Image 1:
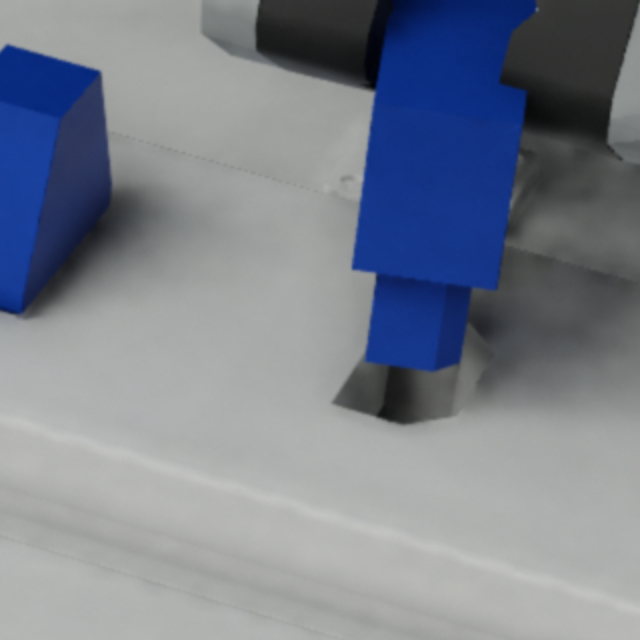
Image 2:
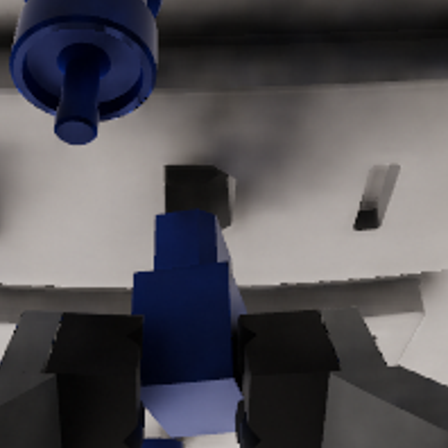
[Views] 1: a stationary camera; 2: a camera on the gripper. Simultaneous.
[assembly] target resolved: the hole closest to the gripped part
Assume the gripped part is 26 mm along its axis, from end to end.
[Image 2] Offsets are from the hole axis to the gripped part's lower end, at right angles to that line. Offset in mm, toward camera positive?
-2 mm
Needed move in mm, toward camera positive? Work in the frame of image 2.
2 mm
